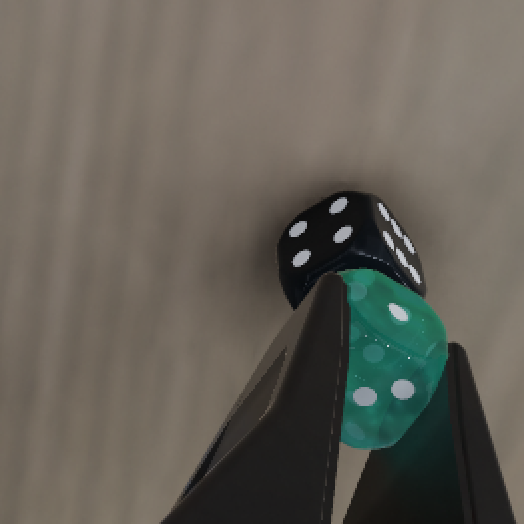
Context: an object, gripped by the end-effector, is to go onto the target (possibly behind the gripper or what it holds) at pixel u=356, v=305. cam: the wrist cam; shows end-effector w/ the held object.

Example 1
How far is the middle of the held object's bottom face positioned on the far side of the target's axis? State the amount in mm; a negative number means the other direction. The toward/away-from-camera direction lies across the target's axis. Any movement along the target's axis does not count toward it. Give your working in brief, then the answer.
Leading end at (364, 321), target at (356, 305)
Gap along the axis ≈ 9.4 mm
Pushed straight on, it lands at (356, 271)
Its miss has a component of 34.1 px to the near side
Scale that way ≈ 6.86 px/mm
Offset = 34.1 / 6.86 = 5.0 mm
Answer: -5.0
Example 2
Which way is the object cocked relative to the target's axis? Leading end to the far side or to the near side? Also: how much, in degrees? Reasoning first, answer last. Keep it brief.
If it were straight, the object would be seen about 38° from end-on
It's seen about 33° from end-on
Its rear end leans 38 - 33 = 5° to the near side, so its leading end points to the far side
Answer: 5° to the far side
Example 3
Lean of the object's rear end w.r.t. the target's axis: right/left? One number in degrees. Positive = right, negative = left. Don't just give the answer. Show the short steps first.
Leading end at (364, 321)
10 mm back along its center line: (364, 374)
If it were straight, that would be at (373, 380)
The difference has a component of 7.8 px left
At about 9.21 px/mm, that's 7.8 / 9.21 = 0.8 mm
Its rear end leans asin(0.8 / 10) = 5° that way, so its leading end points right
Answer: -5
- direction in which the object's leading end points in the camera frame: [0.07, -0.34, 0.94]
